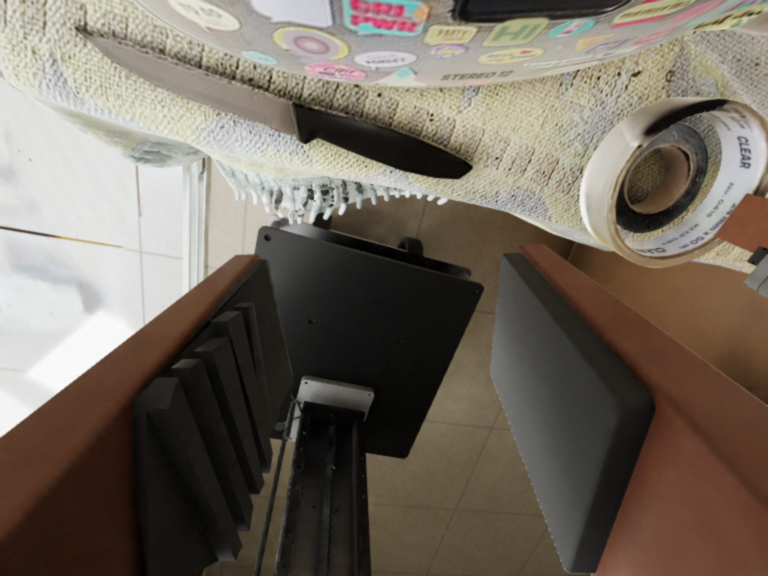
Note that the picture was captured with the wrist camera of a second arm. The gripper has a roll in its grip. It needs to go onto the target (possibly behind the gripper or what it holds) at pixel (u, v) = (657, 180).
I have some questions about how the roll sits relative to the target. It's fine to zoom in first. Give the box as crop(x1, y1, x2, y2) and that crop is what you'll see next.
crop(520, 30, 760, 270)
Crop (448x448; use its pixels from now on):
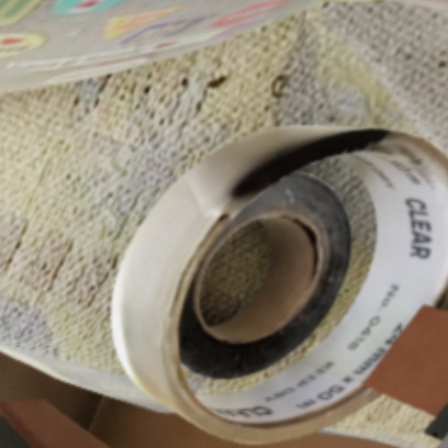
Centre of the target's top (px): (256,281)
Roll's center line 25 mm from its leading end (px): (310,296)
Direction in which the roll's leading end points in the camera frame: [-0.08, -0.47, 0.88]
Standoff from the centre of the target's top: 12 mm
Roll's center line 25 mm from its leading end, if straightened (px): (312,292)
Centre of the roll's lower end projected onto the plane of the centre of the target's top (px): (224,274)
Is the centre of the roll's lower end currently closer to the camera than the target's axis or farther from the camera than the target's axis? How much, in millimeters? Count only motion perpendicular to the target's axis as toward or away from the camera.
Closer, 13 mm
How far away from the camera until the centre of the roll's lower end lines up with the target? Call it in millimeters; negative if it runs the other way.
13
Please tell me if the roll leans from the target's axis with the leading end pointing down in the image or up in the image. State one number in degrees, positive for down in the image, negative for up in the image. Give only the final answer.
-3
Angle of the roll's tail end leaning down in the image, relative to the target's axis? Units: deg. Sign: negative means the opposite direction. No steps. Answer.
3
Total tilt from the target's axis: 3°
